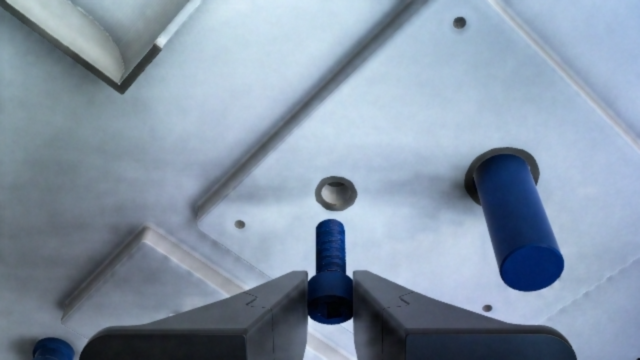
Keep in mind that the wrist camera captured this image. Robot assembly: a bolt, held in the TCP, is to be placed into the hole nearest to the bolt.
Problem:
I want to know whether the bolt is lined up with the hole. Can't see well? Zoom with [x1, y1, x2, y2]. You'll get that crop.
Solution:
[210, 120, 400, 310]
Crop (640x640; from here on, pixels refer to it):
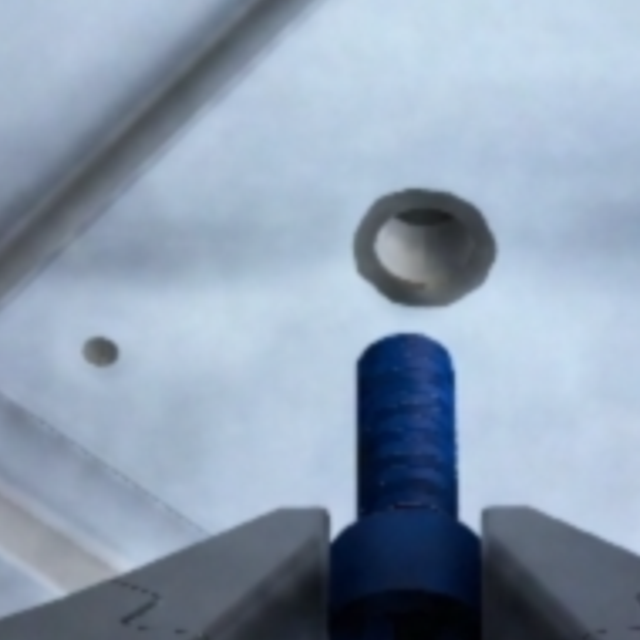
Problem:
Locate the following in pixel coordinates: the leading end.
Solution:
(405,367)
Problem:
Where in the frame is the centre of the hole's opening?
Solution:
(424,248)
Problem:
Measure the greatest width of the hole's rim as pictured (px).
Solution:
99
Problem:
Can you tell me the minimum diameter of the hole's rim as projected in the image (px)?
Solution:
80
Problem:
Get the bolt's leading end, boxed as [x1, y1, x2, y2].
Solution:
[356, 333, 454, 401]
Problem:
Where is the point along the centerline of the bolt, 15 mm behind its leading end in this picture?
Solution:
(406,505)
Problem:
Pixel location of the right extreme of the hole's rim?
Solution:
(474,249)
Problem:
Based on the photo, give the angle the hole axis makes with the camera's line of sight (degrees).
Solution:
35
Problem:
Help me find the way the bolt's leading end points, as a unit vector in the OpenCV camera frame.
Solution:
[0.01, -0.68, 0.73]
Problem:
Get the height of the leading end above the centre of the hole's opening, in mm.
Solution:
16.6
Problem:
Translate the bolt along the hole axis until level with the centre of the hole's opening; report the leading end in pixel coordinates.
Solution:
(406,253)
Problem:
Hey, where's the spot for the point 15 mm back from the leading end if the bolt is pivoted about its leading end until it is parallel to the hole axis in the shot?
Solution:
(404,484)
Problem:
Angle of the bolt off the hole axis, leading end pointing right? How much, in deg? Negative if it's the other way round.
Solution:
0
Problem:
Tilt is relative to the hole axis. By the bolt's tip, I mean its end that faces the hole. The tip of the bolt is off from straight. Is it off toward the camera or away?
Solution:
toward
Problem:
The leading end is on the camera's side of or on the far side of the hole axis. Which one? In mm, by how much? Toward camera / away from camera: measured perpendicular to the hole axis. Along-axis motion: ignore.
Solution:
0.4 mm to the far side
